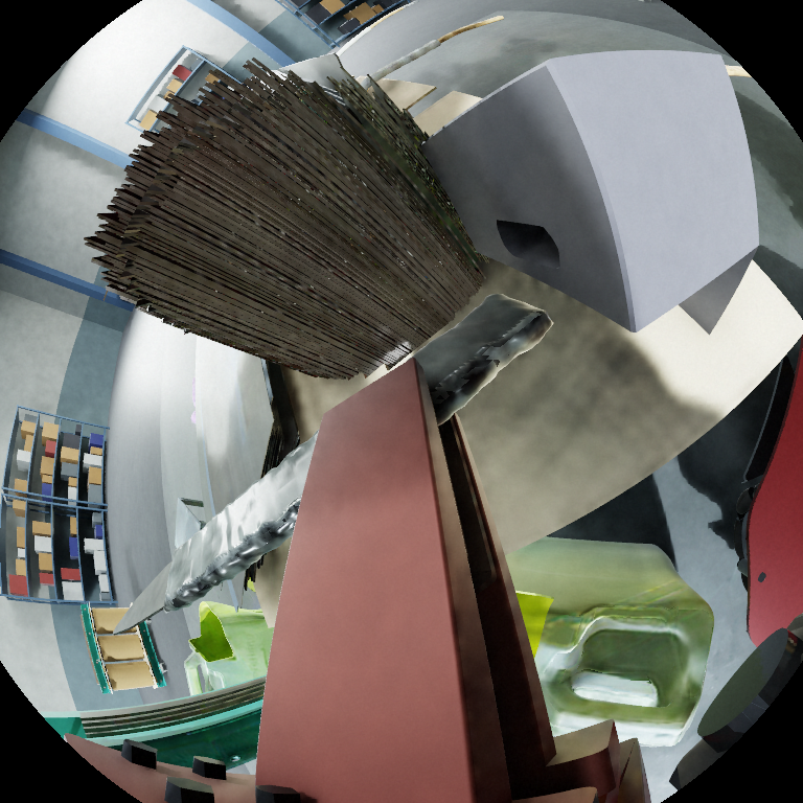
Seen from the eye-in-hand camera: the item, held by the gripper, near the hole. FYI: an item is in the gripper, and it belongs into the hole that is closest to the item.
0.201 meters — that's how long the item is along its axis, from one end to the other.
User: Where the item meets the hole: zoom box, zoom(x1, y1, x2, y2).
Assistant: zoom(130, 60, 600, 530)
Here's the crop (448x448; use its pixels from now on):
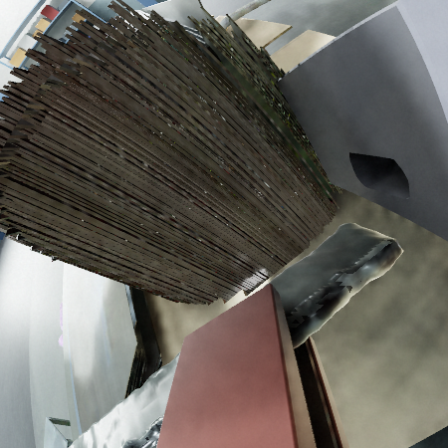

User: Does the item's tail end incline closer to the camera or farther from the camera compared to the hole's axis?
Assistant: Closer

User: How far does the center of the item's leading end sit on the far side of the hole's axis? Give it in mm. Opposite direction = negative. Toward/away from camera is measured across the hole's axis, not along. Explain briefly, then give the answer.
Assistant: Leading end at [376, 235], hole at [376, 174]
Gap along the axis ≈ 3.2 mm
Pushed straight in, it lands at [387, 229]
Its miss has a component of 18.3 px farther from the camera
Scale that way ≈ 1.53 px/mm
Offset = 18.3 / 1.53 = 12.0 mm
=> +12.0

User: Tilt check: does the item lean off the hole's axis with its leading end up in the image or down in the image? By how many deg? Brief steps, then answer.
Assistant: Leading end at [376, 235]
50 mm back along its center line: [212, 364]
If it were straight, that would be at [201, 337]
The difference has a component of 26.2 px down in the image
At about 4.08 px/mm, that's 26.2 / 4.08 = 6.4 mm
Its tail end leans asin(6.4 / 50) = 7° that way, so its leading end points up in the image
=> Up, 7 degrees

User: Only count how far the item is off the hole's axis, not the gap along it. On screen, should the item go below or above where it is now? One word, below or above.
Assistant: above
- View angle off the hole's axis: 67 degrees
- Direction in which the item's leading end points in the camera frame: [0.79, -0.62, -0.06]
